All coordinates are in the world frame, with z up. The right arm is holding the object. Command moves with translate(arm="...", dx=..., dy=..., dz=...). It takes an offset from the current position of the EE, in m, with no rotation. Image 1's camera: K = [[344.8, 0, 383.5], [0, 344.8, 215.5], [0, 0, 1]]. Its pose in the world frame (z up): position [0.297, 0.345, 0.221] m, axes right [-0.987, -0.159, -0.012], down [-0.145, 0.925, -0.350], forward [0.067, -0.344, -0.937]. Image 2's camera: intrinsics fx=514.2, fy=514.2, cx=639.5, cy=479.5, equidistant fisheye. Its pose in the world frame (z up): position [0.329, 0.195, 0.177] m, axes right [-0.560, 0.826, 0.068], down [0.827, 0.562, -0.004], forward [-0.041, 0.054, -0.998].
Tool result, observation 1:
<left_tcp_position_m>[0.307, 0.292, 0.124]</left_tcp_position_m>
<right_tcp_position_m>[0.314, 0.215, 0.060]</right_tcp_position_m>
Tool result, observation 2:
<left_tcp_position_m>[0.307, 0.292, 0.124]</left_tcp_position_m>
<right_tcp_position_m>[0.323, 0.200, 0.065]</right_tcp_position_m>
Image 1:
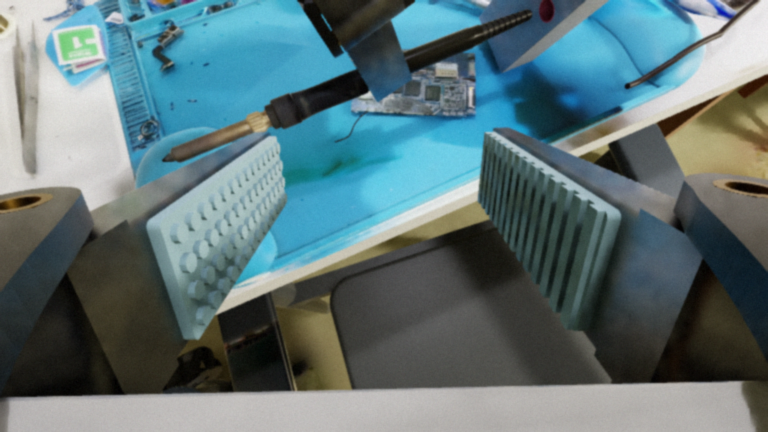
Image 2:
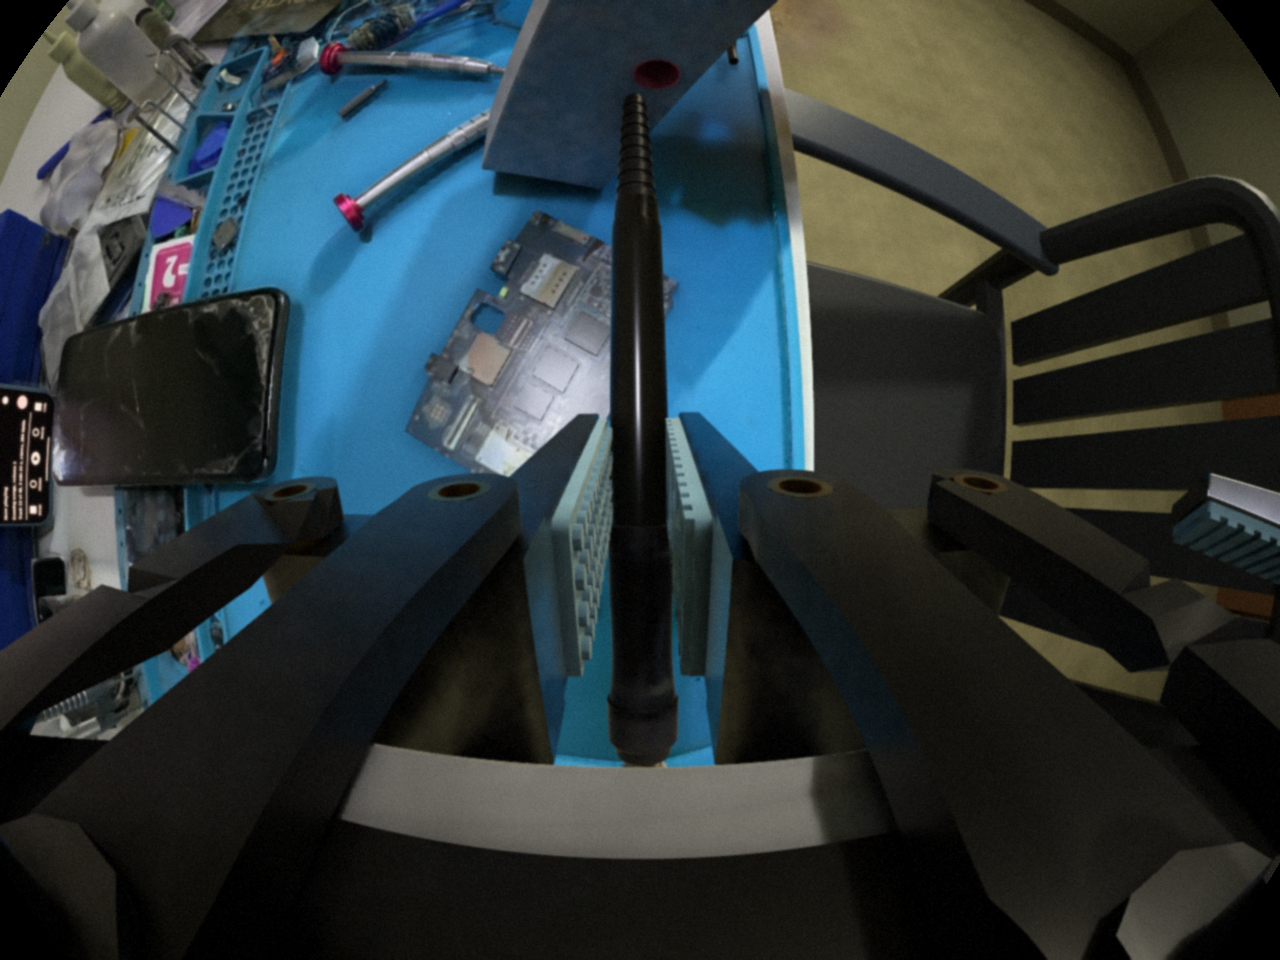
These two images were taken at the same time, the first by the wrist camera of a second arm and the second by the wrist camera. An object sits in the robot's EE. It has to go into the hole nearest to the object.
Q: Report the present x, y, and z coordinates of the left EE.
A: [0.307, 0.292, 0.124]
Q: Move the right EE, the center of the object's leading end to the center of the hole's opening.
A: translate(arm="right", dx=-0.009, dy=0.001, dz=0.004)
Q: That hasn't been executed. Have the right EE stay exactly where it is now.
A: translate(arm="right", dx=0.000, dy=0.000, dz=0.000)
